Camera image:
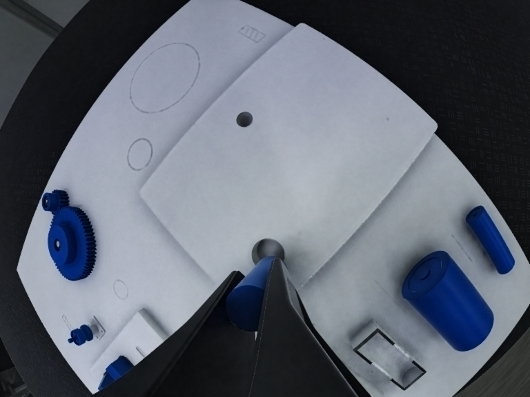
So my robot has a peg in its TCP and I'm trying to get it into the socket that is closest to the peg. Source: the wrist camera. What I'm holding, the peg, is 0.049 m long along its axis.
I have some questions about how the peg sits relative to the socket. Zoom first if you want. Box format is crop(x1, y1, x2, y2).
crop(220, 230, 340, 350)
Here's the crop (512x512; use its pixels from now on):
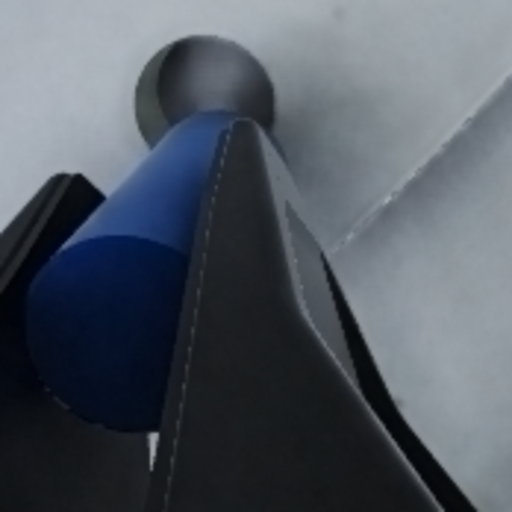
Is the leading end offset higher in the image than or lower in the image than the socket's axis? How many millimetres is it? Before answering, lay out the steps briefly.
Leading end at (221, 176), socket at (203, 105)
Gap along the axis ≈ 3.0 mm
Pushed straight in, it lands at (224, 170)
Its miss has a component of 64.1 px down in the image
Scale that way ≈ 8.15 px/mm
Offset = 64.1 / 8.15 = 7.9 mm
Answer: Lower, 7.9 mm
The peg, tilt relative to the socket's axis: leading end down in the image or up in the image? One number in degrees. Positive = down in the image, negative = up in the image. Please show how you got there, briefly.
Leading end at (221, 176)
30 mm back along its center line: (172, 258)
If it were straight, that would be at (174, 252)
The difference has a component of 5.7 px down in the image
At about 10.48 px/mm, that's 5.7 / 10.48 = 0.5 mm
Its rear end leans asin(0.5 / 30) = 1° that way, so its leading end points up in the image
Answer: -1
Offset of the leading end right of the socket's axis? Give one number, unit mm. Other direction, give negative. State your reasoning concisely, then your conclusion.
Leading end at (221, 176), socket at (203, 105)
Gap along the axis ≈ 3.0 mm
Pushed straight in, it lands at (224, 170)
Its miss has a component of 21.0 px right
Scale that way ≈ 8.33 px/mm
Offset = 21.0 / 8.33 = 2.5 mm
Answer: 2.5
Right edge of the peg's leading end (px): (290, 178)
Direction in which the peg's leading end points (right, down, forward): [0.17, 0.04, 0.98]
